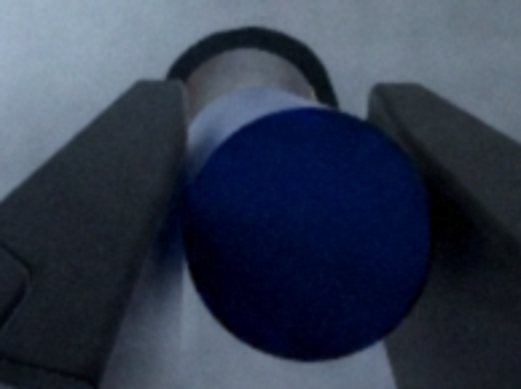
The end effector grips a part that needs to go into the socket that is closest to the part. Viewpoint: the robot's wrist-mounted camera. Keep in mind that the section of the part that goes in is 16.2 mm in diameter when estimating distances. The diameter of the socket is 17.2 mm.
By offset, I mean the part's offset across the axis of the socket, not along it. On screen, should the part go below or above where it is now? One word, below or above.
above
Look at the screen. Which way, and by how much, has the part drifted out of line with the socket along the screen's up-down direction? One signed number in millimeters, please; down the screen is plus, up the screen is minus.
+1.8 mm
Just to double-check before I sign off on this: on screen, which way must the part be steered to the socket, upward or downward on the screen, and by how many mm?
Upward, 1.8 mm
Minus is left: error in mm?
0.8 mm
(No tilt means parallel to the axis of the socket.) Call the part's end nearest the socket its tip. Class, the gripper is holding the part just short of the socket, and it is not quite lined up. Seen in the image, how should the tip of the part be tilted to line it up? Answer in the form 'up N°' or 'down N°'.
up 5°
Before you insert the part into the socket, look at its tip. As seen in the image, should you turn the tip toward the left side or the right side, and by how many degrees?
The right side, 2 degrees
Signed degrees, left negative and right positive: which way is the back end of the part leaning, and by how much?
+2°
